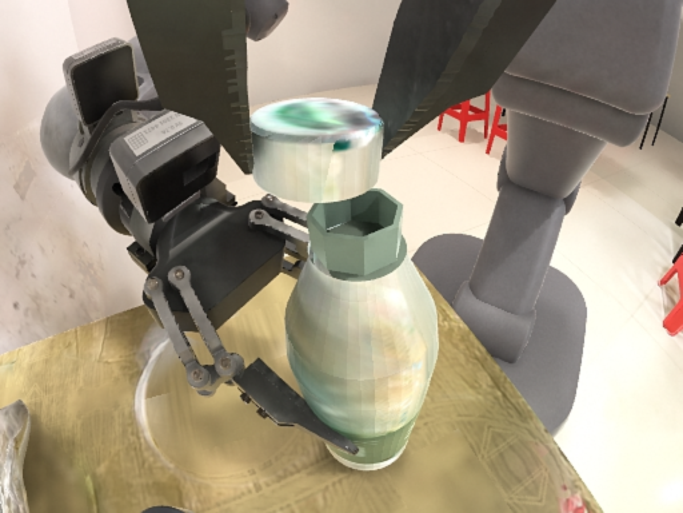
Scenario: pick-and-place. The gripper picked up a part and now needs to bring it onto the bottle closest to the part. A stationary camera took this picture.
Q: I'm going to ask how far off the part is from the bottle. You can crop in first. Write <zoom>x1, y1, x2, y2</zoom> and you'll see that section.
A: <zoom>190, 80, 490, 380</zoom>
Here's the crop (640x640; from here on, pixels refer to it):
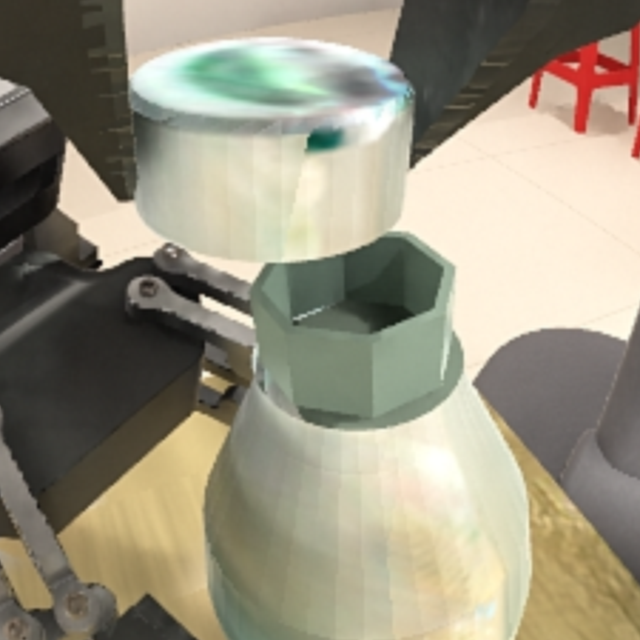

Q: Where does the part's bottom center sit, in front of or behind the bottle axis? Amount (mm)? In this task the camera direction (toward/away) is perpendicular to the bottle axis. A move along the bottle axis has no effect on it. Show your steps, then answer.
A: Bottom at (269, 194), bottle at (353, 277)
Gap along the axis ≈ 11.2 mm
Pushed straight on, it lands at (278, 276)
Its miss has a component of 6.7 px away from the viewer
Scale that way ≈ 4.65 px/mm
Offset = 6.7 / 4.65 = 1.4 mm
=> Behind, 1.4 mm

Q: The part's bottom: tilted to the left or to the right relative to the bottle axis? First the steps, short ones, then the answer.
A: Bottom at (269, 194)
10 mm back along its center line: (269, 111)
If it were straight, that would be at (260, 111)
The difference has a component of 9.5 px to the right
At about 9.49 px/mm, that's 9.5 / 9.49 = 1.0 mm
Its rear end leans asin(1.0 / 10) = 6° that way, so its bottom points to the left
=> Left

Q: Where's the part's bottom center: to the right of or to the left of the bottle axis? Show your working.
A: Bottom at (269, 194), bottle at (353, 277)
Gap along the axis ≈ 11.2 mm
Pushed straight on, it lands at (278, 276)
Its miss has a component of 74.9 px to the left
Scale that way ≈ 8.3 px/mm
Offset = 74.9 / 8.3 = 9.0 mm
=> Left

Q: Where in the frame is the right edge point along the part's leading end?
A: (404, 196)

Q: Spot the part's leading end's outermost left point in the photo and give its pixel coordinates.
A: (135, 196)

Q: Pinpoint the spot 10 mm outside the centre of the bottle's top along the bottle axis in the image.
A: (350, 203)

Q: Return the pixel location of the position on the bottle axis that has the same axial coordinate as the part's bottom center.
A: (350, 193)
